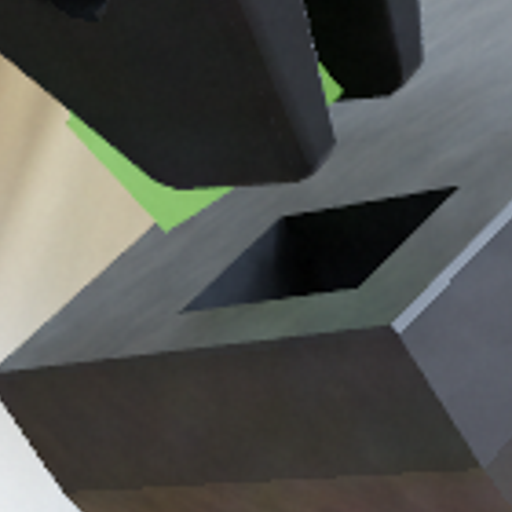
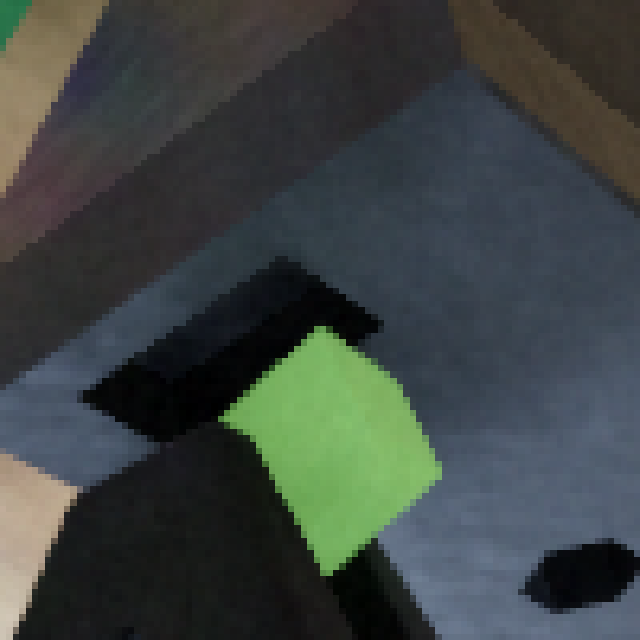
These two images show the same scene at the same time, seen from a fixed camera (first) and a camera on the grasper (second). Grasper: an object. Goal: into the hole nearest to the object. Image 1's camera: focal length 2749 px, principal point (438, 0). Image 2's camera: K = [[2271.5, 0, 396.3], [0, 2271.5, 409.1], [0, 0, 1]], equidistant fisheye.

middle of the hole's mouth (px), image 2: (229, 361)
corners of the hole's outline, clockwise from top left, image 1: (178, 313), (280, 216), (461, 184), (357, 288)
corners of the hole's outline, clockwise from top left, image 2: (75, 397), (283, 254), (386, 324), (182, 457)
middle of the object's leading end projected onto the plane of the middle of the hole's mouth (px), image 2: (258, 354)
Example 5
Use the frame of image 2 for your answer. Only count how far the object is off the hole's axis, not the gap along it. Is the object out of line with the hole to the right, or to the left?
right
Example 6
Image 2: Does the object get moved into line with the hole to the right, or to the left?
left
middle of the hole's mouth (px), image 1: (316, 250)
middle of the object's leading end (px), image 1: (256, 159)
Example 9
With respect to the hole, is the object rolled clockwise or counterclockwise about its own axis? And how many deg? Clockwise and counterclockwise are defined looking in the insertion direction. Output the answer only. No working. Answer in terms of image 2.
1 deg clockwise
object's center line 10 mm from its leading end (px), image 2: (315, 533)
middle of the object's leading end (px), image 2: (272, 432)
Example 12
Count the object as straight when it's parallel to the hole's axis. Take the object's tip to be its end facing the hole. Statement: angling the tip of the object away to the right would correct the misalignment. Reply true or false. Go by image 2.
true
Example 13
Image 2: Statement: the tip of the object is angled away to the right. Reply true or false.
false
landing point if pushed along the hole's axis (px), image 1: (310, 244)
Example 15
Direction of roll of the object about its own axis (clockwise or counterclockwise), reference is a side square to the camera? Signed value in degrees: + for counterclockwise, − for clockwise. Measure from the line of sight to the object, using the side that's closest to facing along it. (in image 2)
26
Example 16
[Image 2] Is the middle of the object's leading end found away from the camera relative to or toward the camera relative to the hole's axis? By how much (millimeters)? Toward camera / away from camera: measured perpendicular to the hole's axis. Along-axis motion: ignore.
0.2 mm toward
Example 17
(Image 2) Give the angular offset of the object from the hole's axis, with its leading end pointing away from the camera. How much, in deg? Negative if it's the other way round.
10
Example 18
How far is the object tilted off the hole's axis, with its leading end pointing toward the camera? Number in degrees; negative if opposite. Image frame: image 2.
-10
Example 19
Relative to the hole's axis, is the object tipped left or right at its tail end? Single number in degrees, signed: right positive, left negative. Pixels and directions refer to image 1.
-10
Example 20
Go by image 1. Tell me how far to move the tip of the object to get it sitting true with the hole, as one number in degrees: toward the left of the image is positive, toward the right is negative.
10°
